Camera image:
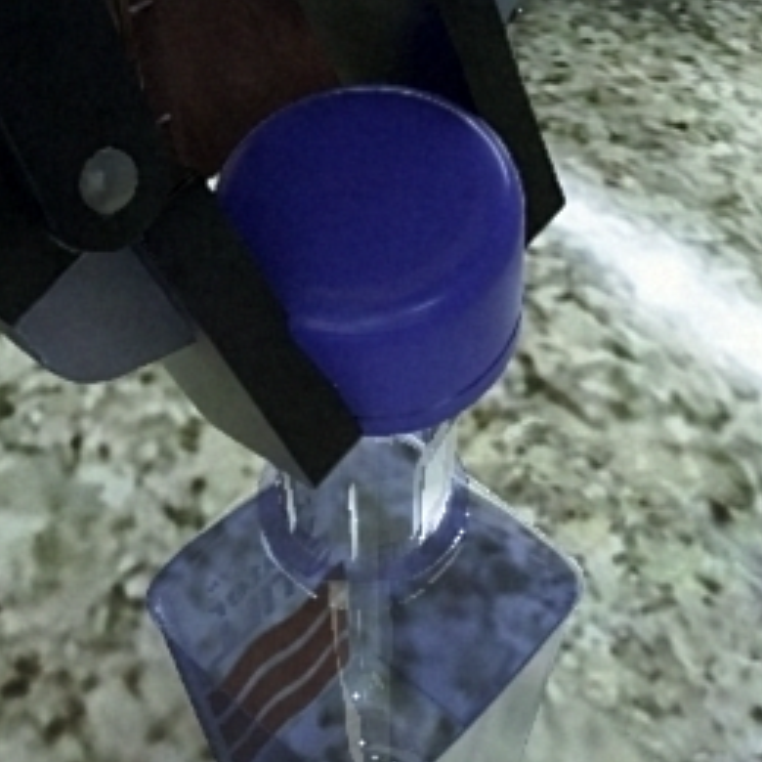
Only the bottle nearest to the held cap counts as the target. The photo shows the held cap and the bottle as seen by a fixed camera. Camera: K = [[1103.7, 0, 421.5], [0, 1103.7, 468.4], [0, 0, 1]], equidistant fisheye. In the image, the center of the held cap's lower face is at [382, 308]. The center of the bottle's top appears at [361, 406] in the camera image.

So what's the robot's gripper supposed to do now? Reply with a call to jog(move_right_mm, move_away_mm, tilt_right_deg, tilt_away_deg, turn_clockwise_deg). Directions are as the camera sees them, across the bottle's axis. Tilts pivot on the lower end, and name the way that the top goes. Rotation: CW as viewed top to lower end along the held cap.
jog(-2.6, 5.7, 6, 11, 0)

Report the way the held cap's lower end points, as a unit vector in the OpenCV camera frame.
[0.06, 0.38, 0.92]

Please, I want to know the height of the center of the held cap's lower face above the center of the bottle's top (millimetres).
26.0 mm

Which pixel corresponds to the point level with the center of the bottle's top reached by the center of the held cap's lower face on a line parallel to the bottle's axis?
[381, 441]
